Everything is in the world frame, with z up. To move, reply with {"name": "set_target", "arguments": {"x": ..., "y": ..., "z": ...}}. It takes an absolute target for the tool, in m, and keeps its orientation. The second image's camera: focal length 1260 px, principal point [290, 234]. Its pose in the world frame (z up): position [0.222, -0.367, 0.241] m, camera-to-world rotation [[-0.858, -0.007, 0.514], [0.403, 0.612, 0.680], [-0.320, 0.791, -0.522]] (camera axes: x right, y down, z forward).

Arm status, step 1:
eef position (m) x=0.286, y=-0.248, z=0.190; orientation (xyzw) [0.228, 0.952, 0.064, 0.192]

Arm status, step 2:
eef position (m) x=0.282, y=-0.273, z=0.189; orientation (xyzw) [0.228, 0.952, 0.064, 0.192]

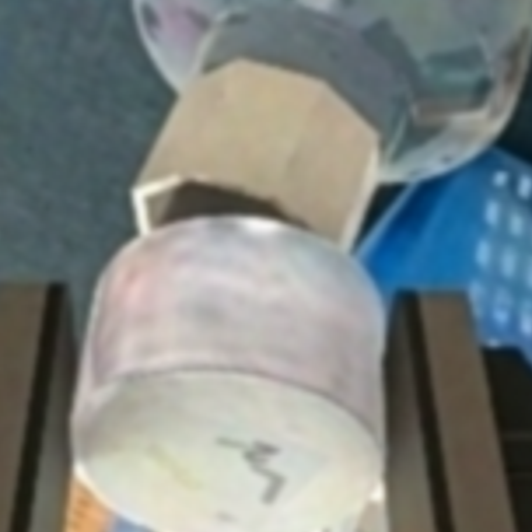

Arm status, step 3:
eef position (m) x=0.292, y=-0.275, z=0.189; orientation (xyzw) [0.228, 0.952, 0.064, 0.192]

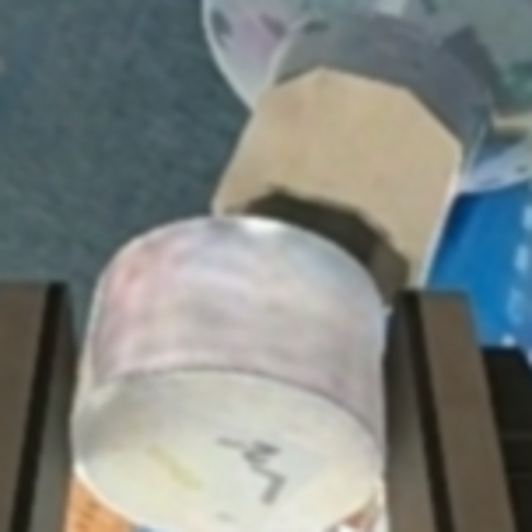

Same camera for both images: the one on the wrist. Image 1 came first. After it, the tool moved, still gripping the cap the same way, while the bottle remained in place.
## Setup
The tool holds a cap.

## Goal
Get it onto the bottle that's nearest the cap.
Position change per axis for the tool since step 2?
x=0.010, y=-0.002, z=0.000
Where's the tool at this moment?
x=0.292, y=-0.275, z=0.189
